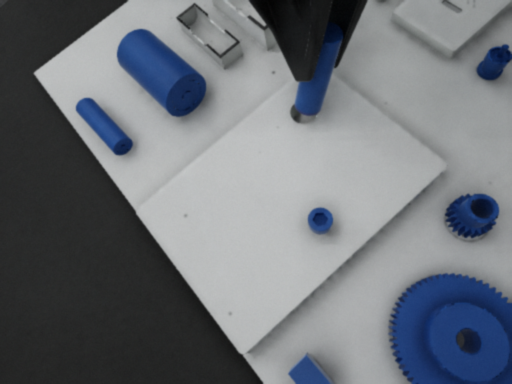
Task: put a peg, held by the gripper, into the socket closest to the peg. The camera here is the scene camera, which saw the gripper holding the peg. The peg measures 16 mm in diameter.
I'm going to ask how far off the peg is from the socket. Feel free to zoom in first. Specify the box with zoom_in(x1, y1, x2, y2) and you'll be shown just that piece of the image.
zoom_in(230, 10, 380, 160)
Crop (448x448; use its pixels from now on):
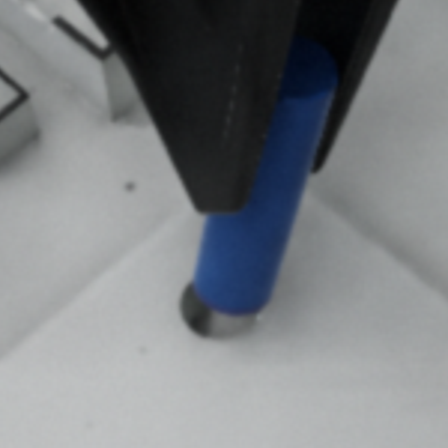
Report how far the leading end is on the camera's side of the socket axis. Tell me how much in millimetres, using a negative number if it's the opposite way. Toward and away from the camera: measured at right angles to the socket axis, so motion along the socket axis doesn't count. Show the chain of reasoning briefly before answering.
Leading end at (232, 285), socket at (220, 303)
Gap along the axis ≈ 11.9 mm
Pushed straight in, it lands at (234, 317)
Its miss has a component of 15.7 px closer to the camera
Scale that way ≈ 4.22 px/mm
Offset = 15.7 / 4.22 = 3.7 mm
Answer: 3.7
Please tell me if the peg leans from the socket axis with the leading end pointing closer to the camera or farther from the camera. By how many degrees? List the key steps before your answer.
Leading end at (232, 285)
30 mm back along its center line: (263, 165)
If it were straight, that would be at (228, 187)
The difference has a component of 21.8 px farther from the camera
At about 4.88 px/mm, that's 21.8 / 4.88 = 4.5 mm
Its tail end leans asin(4.5 / 30) = 9° that way, so its leading end points closer to the camera
Answer: closer, 9 deg
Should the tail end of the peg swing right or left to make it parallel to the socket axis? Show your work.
Leading end at (232, 285)
30 mm back along its center line: (263, 165)
If it were straight, that would be at (228, 187)
The difference has a component of 36.4 px right
At about 5.99 px/mm, that's 36.4 / 5.99 = 6.1 mm
Its tail end leans asin(6.1 / 30) = 12° that way, so its leading end points left
Answer: left
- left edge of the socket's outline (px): (180, 306)
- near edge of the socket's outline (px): (222, 339)
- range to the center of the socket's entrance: 22.8 cm
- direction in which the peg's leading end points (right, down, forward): [-0.04, 0.47, 0.88]
